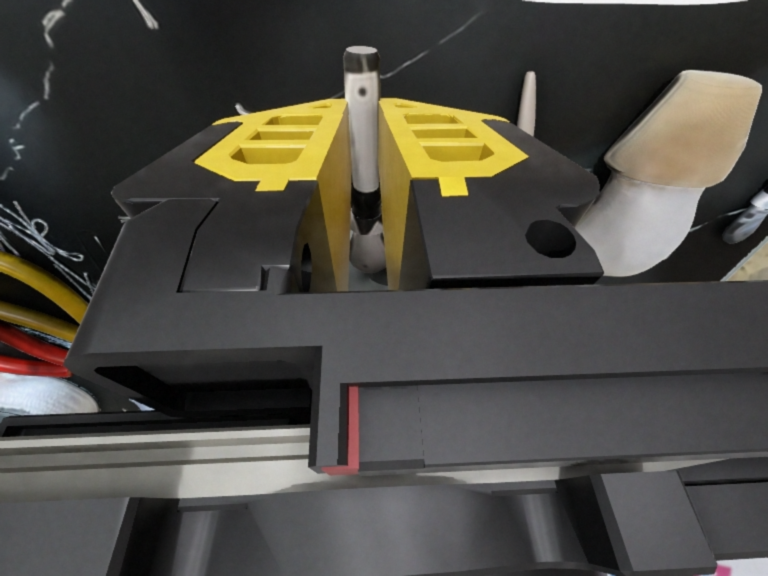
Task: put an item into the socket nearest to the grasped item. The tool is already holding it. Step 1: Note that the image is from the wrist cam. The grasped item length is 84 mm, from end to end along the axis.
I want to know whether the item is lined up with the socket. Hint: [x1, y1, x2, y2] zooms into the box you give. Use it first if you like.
[280, 160, 480, 360]
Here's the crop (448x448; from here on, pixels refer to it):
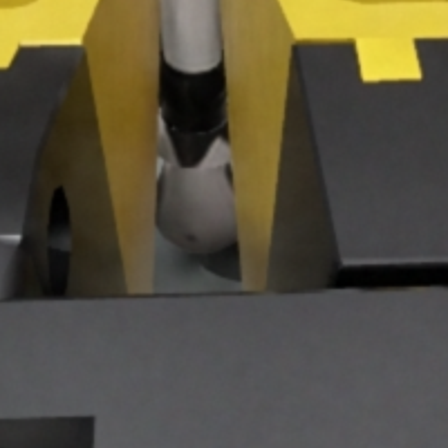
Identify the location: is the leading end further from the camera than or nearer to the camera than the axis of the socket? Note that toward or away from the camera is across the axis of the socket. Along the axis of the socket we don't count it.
Further
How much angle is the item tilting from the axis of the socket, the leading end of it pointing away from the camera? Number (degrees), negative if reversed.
1
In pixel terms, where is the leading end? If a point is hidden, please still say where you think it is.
(200, 246)
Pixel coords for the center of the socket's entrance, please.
(248, 262)
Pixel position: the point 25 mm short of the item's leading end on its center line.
(198, 154)
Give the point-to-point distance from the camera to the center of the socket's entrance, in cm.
15.3 cm
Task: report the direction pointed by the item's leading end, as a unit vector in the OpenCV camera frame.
[-0.02, 0.56, 0.83]
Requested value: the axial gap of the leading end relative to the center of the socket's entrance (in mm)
2
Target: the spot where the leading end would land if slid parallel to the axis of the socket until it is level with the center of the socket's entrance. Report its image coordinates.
(200, 254)
